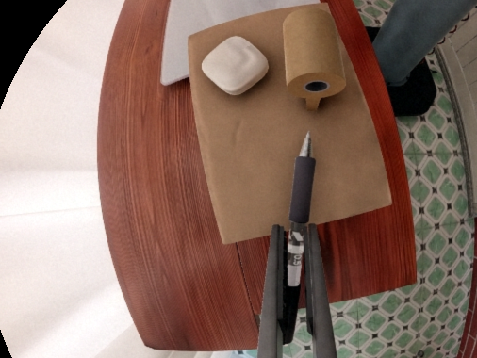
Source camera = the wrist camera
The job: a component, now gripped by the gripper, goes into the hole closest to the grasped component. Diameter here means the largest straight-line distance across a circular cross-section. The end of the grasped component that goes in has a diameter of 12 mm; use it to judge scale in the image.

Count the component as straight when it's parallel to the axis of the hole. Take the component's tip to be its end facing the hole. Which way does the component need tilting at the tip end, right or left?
Left

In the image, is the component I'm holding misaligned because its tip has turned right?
Yes

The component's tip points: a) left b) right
b

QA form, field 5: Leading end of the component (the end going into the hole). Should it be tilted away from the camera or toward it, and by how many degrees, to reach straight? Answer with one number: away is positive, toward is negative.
3°

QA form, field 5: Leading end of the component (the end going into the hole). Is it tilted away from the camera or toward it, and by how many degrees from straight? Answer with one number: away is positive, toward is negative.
-3°

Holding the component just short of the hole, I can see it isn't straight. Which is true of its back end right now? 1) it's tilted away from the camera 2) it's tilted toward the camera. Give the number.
1

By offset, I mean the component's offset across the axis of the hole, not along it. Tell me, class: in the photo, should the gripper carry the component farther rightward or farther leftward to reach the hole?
It should carry it farther rightward.

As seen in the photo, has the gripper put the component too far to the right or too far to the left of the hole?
It has put it too far to the left.

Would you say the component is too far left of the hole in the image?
Yes
